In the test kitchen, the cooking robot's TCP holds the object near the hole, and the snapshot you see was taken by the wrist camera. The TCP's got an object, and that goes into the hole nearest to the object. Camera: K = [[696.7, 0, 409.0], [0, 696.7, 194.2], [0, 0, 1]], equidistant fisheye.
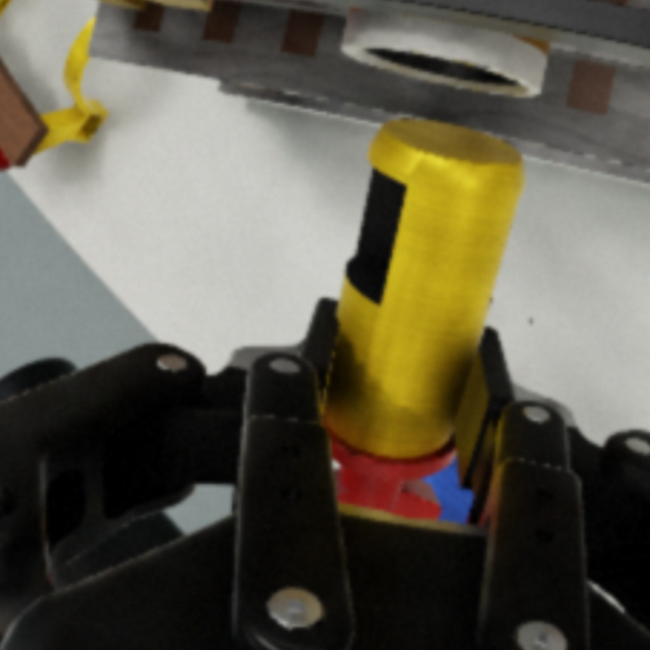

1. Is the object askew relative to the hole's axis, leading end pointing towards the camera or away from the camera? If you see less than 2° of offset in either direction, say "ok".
Towards
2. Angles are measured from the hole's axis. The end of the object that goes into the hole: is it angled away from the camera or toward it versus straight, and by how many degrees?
Toward the camera, 15°
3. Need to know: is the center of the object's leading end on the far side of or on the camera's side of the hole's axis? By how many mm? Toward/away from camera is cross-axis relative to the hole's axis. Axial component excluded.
Hard to tell from this view: probably between 18.0 mm to the camera's side and 3.0 mm to the far side. I'd look again from closer, or from another side.
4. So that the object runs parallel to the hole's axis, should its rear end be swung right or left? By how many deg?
Right, 1°
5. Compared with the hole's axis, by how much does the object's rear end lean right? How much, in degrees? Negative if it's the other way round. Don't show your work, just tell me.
-1
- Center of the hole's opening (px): (440, 70)
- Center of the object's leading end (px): (453, 140)
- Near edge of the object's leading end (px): (450, 159)
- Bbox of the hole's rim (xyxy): [354, 48, 524, 90]
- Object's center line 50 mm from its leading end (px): (401, 353)
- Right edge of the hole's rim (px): (525, 89)
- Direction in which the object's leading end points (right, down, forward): [0.21, -0.92, -0.32]
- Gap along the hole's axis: 13.3 mm
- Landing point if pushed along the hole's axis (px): (467, 74)
